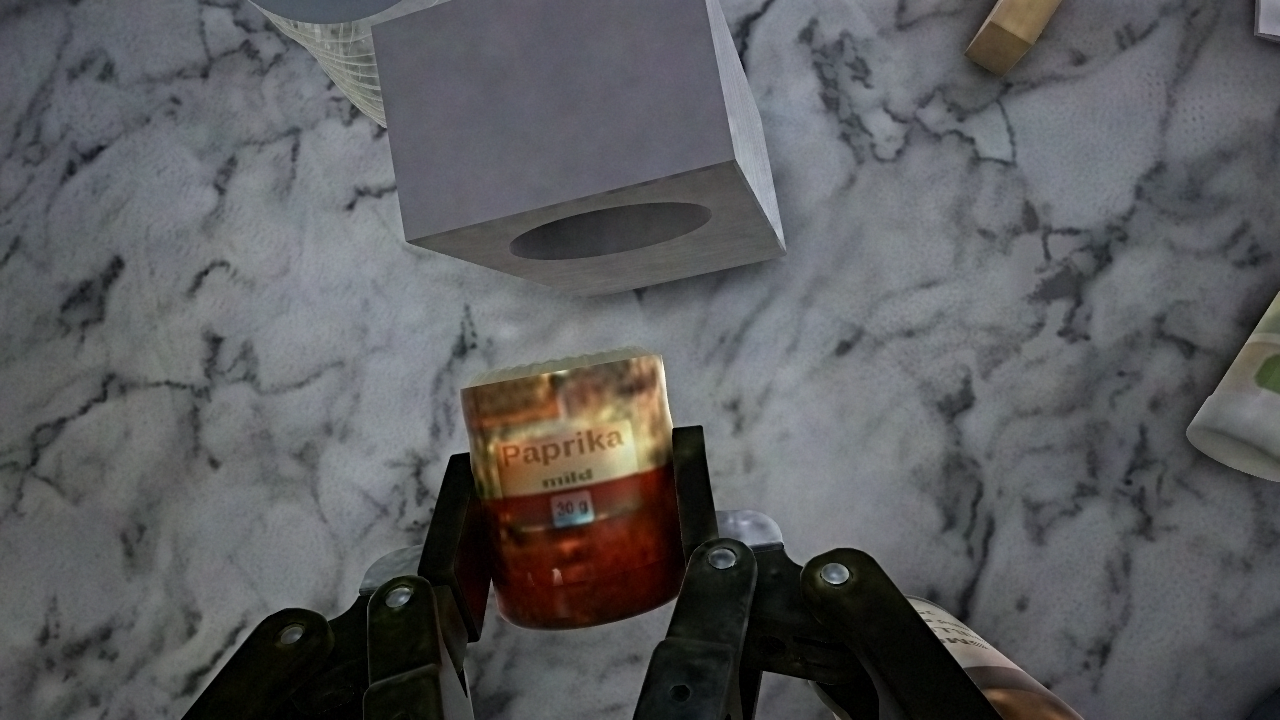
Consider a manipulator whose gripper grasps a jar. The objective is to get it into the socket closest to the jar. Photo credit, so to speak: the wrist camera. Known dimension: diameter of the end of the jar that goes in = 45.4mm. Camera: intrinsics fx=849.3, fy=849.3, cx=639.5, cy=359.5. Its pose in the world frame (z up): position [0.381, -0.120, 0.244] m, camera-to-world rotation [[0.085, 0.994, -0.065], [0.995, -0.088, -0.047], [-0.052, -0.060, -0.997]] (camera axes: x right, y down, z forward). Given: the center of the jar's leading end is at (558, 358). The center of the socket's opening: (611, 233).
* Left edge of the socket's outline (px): (508, 250)
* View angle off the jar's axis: 88°
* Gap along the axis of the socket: 25.8 mm
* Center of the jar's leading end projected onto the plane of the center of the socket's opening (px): (539, 245)
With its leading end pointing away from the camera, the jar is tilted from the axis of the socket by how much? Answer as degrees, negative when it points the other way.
-3
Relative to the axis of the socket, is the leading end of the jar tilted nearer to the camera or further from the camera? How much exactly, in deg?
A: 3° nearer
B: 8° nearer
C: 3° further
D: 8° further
A
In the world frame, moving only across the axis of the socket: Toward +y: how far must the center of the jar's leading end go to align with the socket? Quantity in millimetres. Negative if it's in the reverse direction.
16.2
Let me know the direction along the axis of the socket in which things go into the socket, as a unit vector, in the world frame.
[-1.00, -0.09, 0.00]
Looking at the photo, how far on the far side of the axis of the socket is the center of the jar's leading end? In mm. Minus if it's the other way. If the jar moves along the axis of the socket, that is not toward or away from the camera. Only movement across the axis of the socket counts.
-0.7
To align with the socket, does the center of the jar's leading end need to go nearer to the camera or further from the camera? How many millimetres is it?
Further, 0.7 mm
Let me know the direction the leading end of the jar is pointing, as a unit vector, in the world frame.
[-0.99, -0.09, 0.06]
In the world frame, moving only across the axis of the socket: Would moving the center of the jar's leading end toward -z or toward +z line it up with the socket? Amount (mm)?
-z, 2.2 mm
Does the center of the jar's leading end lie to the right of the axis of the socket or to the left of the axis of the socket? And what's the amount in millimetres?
Left, 16.4 mm
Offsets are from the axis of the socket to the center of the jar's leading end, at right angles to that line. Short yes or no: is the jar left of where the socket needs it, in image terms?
Yes
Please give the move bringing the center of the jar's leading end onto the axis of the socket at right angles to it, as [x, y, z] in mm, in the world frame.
[-1.5, 16.2, -2.2]
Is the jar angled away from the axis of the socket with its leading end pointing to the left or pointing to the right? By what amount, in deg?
0°
